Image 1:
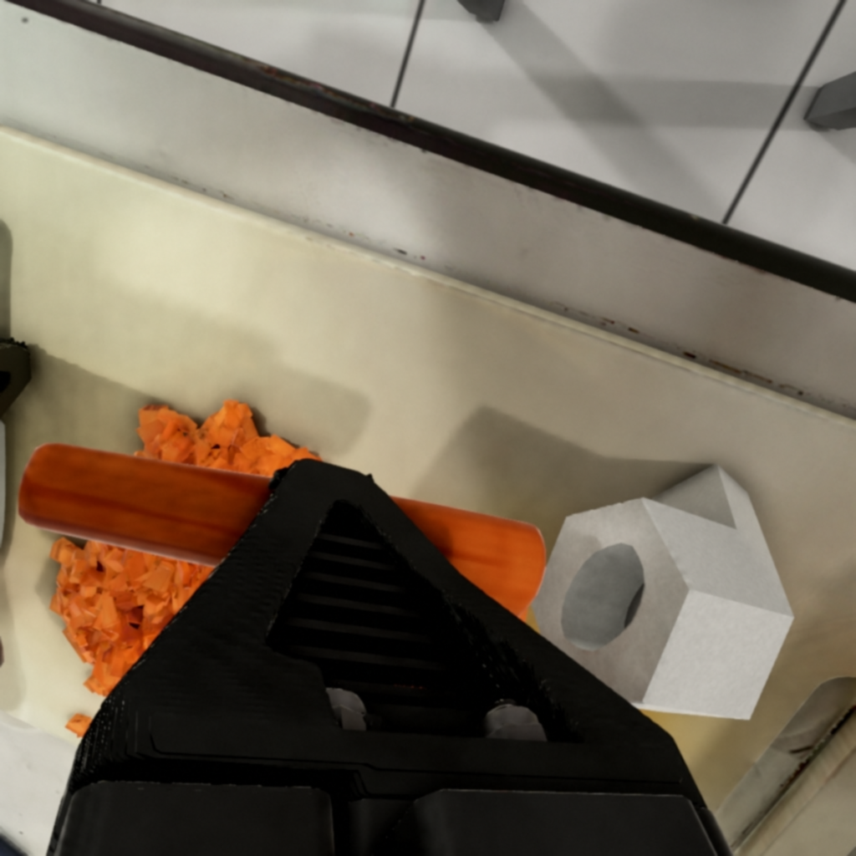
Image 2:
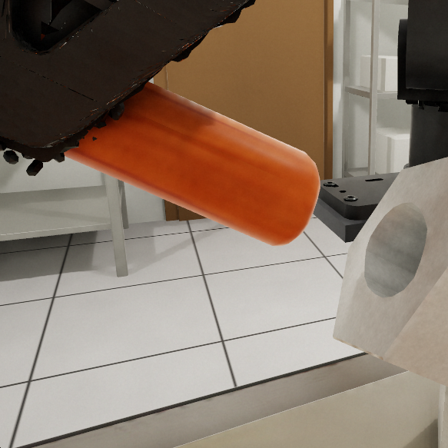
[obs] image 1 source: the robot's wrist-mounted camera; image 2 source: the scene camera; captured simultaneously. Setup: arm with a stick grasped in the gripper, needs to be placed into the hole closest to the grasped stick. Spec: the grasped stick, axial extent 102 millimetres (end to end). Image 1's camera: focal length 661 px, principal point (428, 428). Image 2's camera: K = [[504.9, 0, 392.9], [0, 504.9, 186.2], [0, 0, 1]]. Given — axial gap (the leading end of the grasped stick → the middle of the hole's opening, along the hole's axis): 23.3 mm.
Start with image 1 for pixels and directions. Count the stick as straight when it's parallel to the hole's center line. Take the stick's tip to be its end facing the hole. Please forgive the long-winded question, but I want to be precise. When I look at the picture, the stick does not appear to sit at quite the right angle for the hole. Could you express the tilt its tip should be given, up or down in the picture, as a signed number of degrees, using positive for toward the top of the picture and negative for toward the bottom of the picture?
-2°
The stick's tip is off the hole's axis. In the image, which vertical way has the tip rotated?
Up
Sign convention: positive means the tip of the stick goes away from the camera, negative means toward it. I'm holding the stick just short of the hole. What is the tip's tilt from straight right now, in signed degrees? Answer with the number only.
-4
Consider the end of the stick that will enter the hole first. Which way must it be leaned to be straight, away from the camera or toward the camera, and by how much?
Away from the camera, 4°
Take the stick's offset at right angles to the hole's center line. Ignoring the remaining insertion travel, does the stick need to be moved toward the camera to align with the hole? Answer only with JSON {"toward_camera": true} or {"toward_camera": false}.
{"toward_camera": true}
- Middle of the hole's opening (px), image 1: (599, 598)
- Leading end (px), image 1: (522, 579)
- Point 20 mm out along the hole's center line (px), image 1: (535, 582)
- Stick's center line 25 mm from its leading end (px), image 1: (424, 559)
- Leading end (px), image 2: (303, 205)
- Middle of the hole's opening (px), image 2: (393, 248)
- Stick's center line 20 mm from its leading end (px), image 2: (211, 164)
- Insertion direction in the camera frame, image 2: [0.80, 0.46, 0.38]
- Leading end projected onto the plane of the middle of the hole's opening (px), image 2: (392, 251)
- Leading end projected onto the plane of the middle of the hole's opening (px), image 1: (597, 597)
